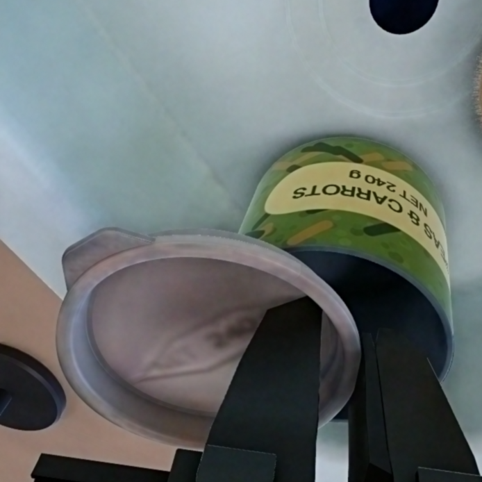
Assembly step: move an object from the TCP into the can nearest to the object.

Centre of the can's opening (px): [324, 345]
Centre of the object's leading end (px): [212, 332]
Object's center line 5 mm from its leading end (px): [210, 349]
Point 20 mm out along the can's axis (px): [314, 407]
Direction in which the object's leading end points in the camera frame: [0.03, -0.62, 0.78]
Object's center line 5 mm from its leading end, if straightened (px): [206, 348]
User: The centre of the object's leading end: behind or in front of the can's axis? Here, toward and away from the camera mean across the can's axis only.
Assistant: In front
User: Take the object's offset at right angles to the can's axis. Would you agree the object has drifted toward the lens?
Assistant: Yes
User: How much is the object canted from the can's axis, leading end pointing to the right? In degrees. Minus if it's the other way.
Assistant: -10
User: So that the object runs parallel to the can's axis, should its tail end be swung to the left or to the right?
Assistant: Left
